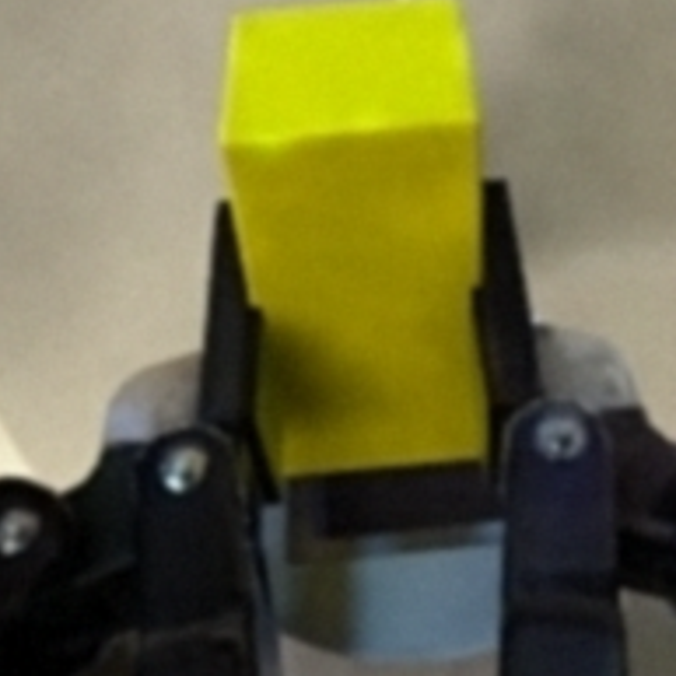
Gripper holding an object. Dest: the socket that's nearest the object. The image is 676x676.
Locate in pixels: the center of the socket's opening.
(409, 447)

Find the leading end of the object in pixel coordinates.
(379, 394)

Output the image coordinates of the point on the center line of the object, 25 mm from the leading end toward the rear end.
(366, 276)

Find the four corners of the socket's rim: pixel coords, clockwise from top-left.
(307, 384), (494, 365), (525, 519), (312, 541)

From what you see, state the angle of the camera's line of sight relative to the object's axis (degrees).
41

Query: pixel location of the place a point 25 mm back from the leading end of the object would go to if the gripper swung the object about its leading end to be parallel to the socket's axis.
(366, 275)

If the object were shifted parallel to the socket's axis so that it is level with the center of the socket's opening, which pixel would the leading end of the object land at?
(381, 420)

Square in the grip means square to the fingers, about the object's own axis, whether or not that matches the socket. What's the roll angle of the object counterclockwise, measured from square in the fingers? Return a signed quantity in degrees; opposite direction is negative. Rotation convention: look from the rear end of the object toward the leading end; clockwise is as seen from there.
1

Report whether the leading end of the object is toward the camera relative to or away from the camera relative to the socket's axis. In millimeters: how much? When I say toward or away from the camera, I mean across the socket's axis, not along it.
5.9 mm away

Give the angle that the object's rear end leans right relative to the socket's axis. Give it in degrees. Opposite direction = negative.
0

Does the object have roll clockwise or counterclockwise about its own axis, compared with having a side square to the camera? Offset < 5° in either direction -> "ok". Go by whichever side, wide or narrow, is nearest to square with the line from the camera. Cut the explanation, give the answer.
ok

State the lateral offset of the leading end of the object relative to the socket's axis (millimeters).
7.0

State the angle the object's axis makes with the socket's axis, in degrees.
0
